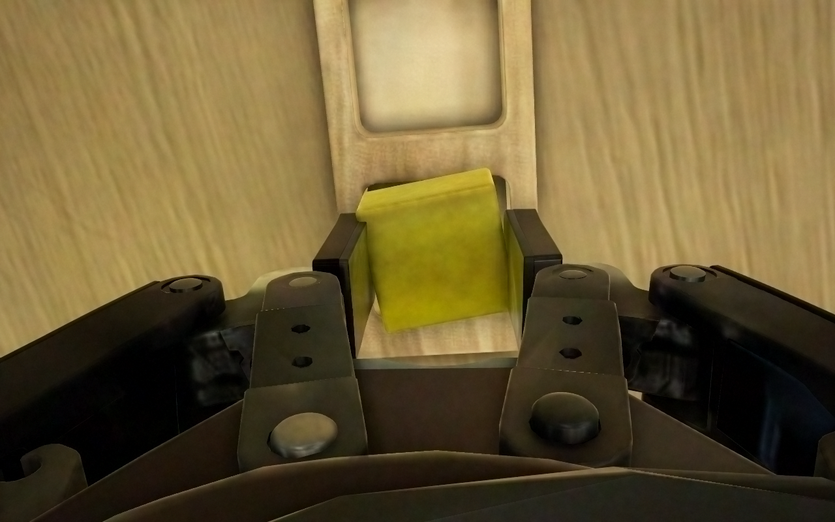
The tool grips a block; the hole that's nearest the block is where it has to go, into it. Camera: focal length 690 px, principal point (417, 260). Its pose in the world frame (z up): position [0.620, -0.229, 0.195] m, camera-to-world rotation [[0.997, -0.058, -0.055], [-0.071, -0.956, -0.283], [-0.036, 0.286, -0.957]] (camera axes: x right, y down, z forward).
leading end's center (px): (437, 238)
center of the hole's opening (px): (440, 249)
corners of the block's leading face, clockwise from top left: (362, 191), (489, 165), (510, 282), (390, 305)
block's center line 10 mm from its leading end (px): (437, 251)
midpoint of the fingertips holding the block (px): (438, 247)
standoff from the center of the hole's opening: 15.6 mm
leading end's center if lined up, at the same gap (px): (440, 265)
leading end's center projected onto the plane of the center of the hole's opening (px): (438, 223)
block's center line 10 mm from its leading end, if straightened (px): (437, 249)
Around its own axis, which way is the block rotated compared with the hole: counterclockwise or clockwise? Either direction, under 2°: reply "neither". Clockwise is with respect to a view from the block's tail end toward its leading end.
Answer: counterclockwise
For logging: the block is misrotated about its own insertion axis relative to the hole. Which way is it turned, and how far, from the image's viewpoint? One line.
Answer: counterclockwise 7.9 degrees
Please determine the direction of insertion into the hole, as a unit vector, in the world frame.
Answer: [0.00, 0.00, -1.00]
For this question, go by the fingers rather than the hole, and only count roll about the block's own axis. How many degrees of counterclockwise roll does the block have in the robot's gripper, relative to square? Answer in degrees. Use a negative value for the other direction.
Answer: 10.2
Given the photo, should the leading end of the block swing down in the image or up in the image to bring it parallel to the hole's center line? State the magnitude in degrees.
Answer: 3.6° down
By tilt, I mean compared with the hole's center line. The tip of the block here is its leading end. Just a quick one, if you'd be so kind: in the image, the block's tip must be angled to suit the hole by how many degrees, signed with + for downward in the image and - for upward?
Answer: +3.6°
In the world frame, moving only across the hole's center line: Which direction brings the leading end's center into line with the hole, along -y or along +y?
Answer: -y
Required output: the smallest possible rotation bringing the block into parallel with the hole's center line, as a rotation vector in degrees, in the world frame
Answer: [-4, 0, 0]
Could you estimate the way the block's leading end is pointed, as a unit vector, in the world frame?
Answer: [0.00, 0.06, -1.00]
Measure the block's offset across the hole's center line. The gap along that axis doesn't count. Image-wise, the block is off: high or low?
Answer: High
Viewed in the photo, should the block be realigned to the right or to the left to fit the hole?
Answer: Right
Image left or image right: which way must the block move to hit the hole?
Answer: Image right
